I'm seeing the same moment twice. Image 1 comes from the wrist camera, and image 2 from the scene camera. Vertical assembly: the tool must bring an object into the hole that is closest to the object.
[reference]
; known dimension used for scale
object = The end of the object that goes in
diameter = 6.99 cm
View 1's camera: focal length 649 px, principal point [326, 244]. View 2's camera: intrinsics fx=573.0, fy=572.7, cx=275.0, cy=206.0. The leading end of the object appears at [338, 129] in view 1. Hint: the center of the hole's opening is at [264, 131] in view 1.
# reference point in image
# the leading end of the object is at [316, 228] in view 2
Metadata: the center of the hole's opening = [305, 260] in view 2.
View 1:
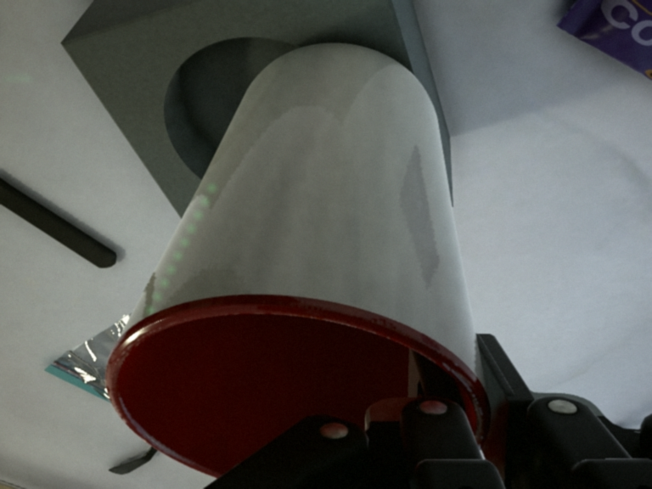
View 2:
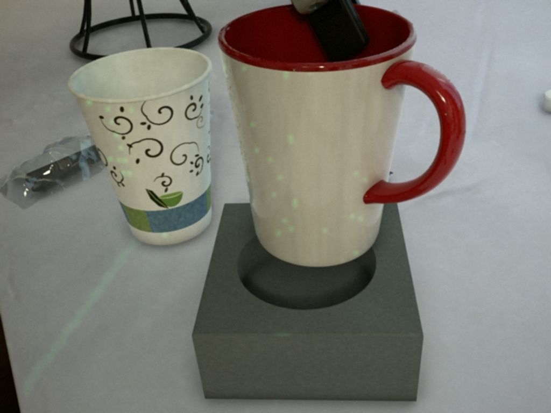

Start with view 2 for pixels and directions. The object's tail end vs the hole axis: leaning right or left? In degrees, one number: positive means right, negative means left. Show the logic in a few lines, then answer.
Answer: Leading end at [316, 228]
50 mm back along its center line: [316, 147]
If it were straight, that would be at [314, 147]
The difference has a component of 2.3 px right
At about 2.02 px/mm, that's 2.3 / 2.02 = 1.1 mm
Its tail end leans asin(1.1 / 50) = 1° that way, so its leading end points left
Answer: 1
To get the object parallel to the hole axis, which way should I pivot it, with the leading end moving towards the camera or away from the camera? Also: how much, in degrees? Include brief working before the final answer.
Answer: If it were straight, the object would be seen about 54° from end-on
It's seen about 53° from end-on
Its tail end leans 54 - 53 = 1° towards the camera, so its leading end points away from the camera
Answer: 1° towards
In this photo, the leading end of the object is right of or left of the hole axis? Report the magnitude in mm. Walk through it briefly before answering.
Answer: Leading end at [316, 228], hole at [305, 260]
Gap along the axis ≈ 1.4 mm
Pushed straight in, it lands at [316, 230]
Its miss has a component of 11.9 px right
Scale that way ≈ 1.9 px/mm
Offset = 11.9 / 1.9 = 6.3 mm
Answer: 6.3 mm right
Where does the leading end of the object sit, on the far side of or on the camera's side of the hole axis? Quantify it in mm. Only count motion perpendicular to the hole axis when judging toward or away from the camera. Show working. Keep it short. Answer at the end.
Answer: View 2: leading end at [316, 228], hole at [305, 260]
View 1: leading end at [338, 129], hole at [264, 131]
Let g be the gap along the axis, d the offset away from view 2's camera, and s the offset to the right in view 2
s ≈ 6.3 mm
In view 2 it looks 17.2 mm out along the axis: 0.77 g + 0.64 d - 0.01 s = 17.2
In view 1 it looks -8.0 mm out along the axis: 0.61 g - 0.5 d + 0.62 s = -8.0
Solving: g = 1.3 mm, d = 25.4 mm
Answer: 25.4 mm to the far side
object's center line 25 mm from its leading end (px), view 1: [331, 178]
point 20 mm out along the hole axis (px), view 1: [254, 167]
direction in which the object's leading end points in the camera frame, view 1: [0.10, -0.73, 0.68]
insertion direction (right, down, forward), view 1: [0.10, -0.71, 0.69]
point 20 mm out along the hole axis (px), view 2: [304, 228]
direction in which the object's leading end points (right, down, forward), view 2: [0.04, 0.82, 0.57]
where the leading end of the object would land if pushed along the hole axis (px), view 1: [339, 126]
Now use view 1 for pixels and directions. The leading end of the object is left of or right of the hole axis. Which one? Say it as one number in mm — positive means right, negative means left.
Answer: 24.6
